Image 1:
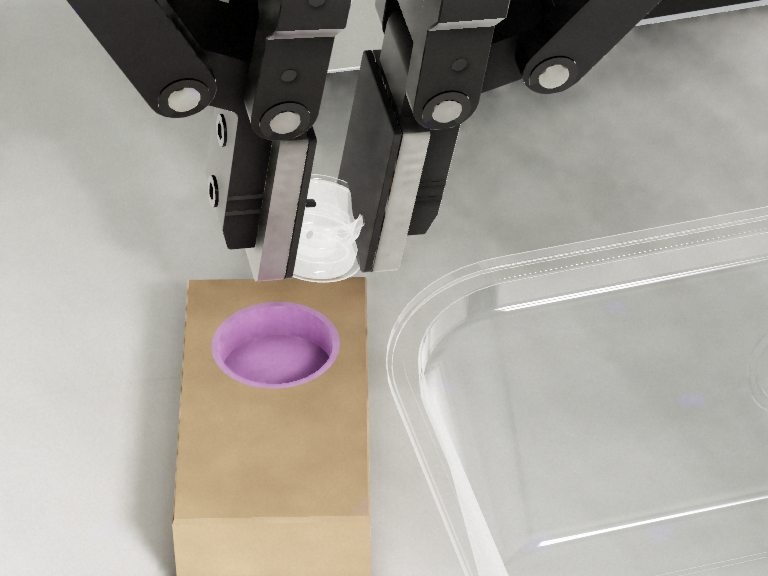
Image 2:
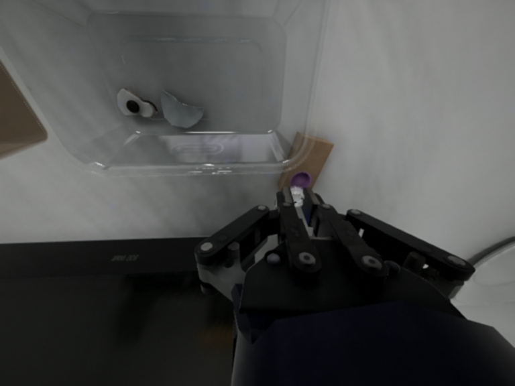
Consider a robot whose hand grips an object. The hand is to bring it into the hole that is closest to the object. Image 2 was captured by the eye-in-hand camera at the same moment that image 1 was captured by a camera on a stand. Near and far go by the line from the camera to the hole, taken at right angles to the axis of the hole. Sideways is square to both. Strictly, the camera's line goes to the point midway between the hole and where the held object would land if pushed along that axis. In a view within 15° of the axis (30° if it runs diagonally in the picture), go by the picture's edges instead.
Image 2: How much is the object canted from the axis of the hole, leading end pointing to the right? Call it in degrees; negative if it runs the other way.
12
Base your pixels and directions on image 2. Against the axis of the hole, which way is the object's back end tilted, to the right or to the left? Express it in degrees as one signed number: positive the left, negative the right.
12
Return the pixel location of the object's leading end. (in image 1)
(311, 255)
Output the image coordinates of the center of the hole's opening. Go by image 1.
(275, 344)
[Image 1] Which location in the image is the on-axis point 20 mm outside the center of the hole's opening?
(271, 262)
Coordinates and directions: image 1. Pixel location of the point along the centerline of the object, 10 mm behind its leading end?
(320, 209)
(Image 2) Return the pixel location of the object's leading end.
(295, 193)
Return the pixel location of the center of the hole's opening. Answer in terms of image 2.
(300, 181)
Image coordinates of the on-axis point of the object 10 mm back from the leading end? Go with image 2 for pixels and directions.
(296, 199)
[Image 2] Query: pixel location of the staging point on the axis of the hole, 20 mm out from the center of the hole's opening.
(306, 191)
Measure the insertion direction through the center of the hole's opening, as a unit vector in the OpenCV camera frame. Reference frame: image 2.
[-0.07, -0.53, 0.84]
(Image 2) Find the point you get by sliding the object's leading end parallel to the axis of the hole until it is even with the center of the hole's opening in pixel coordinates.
(291, 185)
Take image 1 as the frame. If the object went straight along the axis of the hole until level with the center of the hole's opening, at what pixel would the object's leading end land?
(313, 318)
